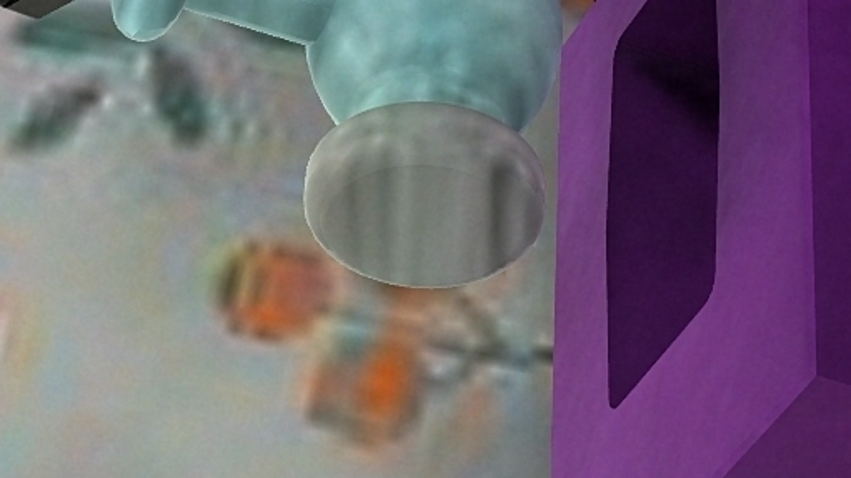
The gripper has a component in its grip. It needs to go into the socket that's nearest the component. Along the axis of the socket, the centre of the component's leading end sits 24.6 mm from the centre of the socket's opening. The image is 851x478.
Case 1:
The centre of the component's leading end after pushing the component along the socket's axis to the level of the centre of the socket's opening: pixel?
(700, 115)

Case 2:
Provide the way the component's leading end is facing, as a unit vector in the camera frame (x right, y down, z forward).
[0.92, 0.26, 0.28]

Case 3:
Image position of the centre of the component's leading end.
(550, 68)

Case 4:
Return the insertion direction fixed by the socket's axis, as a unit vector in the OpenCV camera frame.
[0.93, 0.26, 0.27]

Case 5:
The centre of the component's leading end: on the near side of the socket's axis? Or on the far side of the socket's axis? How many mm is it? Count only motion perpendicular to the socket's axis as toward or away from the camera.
Near side, 10.0 mm

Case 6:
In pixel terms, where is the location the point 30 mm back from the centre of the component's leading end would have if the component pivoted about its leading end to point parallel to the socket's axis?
(362, 10)

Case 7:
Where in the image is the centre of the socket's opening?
(661, 161)

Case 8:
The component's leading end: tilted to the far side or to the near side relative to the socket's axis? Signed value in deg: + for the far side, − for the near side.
0.1

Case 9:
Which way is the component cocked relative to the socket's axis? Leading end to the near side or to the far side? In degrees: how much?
Far side, 0.1°

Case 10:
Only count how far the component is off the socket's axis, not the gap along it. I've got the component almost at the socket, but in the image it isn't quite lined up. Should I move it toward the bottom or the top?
bottom

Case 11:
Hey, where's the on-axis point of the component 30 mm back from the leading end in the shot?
(362, 9)
